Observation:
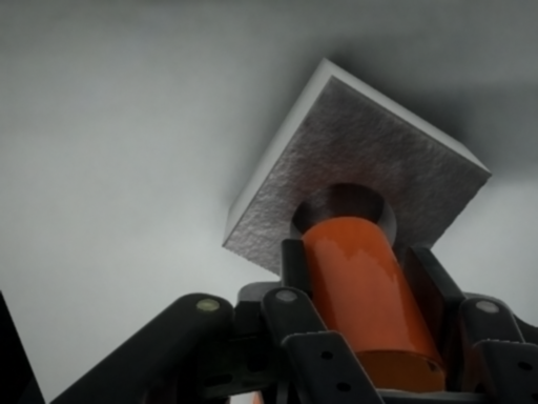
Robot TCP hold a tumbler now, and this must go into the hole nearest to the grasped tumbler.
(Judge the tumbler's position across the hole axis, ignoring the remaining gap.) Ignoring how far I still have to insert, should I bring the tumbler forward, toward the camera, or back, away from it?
I should bring it forward.

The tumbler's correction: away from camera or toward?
Toward the camera.

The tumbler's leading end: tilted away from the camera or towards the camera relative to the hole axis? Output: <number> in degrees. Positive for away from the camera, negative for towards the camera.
-17

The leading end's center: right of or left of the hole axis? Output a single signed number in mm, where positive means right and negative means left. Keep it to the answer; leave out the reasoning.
-1.8

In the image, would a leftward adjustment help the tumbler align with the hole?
No

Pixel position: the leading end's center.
(341, 248)

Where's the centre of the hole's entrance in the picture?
(342, 232)

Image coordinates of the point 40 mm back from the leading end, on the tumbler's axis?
(362, 352)

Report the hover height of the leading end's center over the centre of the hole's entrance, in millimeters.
6.7 mm

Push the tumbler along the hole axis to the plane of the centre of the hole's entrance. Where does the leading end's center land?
(339, 238)
